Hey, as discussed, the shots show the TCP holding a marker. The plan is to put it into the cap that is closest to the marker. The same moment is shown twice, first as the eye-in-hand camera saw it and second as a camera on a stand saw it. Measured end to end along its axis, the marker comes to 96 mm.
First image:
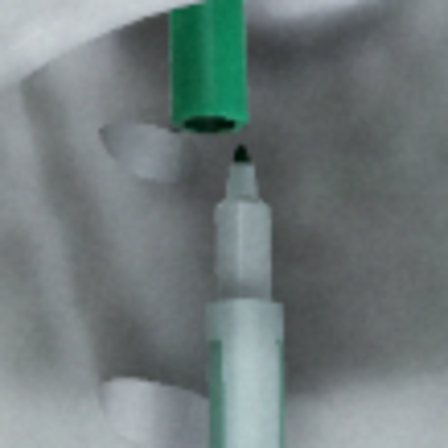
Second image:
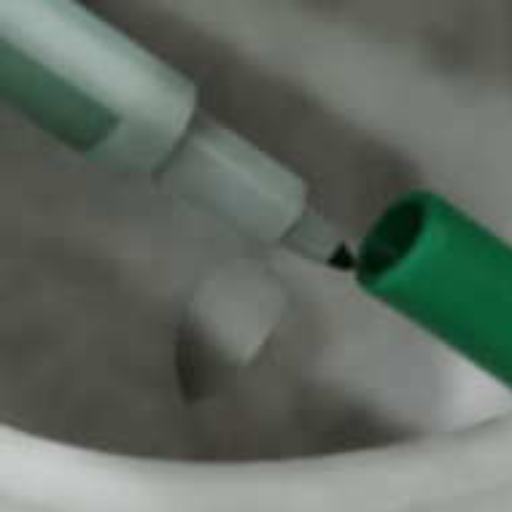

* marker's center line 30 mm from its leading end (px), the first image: [245, 371]

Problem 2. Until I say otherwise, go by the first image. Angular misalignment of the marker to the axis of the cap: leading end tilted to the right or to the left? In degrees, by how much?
0 deg
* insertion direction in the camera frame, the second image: [0.82, 0.51, 0.27]

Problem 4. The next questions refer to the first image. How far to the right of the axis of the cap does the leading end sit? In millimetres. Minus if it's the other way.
4.0
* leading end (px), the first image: [240, 144]
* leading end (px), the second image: [353, 267]
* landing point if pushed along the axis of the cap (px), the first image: [240, 127]
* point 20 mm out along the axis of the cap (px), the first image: [213, 274]
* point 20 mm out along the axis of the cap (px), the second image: [212, 113]
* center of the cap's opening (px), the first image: [209, 124]

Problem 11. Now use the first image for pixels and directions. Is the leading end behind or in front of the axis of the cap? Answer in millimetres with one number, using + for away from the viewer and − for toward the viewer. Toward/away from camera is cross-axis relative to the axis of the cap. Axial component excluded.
1.6

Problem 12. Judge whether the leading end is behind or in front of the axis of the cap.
behind
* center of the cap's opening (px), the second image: [393, 238]
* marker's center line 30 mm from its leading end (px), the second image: [75, 76]
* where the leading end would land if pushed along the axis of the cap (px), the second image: [374, 281]
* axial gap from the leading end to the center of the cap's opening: 2.3 mm
